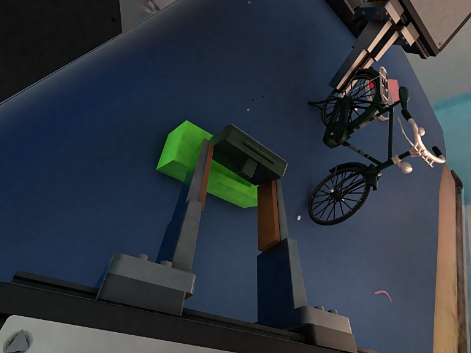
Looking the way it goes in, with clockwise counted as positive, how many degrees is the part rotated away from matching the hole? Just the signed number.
+9
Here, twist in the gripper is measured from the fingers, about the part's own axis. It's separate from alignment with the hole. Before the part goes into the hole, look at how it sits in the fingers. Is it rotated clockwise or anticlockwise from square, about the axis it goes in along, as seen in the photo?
It's rotated clockwise from square.
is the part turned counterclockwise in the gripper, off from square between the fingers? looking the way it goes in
no
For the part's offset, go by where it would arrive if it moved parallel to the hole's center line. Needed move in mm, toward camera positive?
-4 mm
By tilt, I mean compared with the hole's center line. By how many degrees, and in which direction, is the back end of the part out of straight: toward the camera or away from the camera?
10°, toward the camera
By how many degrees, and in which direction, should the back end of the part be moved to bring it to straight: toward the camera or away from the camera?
10°, away from the camera
